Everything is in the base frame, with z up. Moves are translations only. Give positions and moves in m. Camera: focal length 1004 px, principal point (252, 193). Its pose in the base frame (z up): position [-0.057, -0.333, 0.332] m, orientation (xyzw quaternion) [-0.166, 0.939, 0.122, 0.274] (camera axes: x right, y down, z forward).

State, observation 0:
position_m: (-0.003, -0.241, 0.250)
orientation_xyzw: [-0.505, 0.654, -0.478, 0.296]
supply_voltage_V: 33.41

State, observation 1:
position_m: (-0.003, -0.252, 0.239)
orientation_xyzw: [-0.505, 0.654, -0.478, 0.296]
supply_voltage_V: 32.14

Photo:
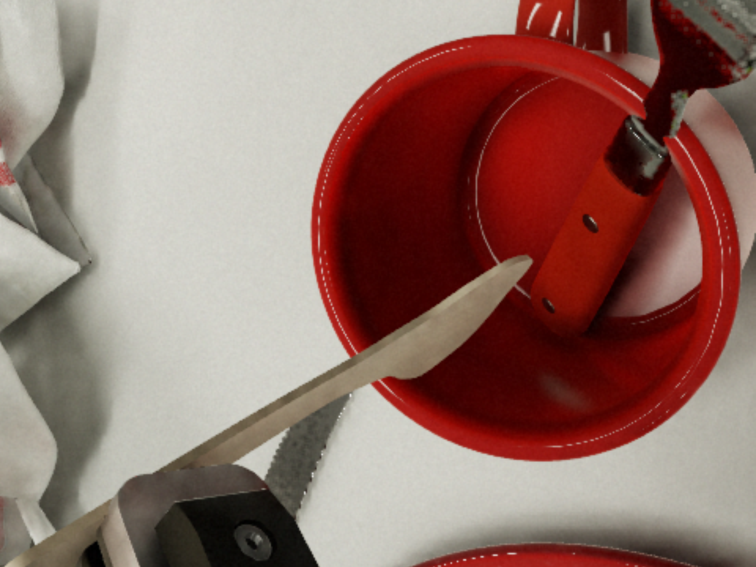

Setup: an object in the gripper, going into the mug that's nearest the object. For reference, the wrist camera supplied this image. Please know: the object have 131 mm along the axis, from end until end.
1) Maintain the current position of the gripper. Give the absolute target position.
(-0.003, -0.252, 0.239)

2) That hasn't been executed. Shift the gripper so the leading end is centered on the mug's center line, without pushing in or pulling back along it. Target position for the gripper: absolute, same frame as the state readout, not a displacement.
(0.002, -0.257, 0.239)
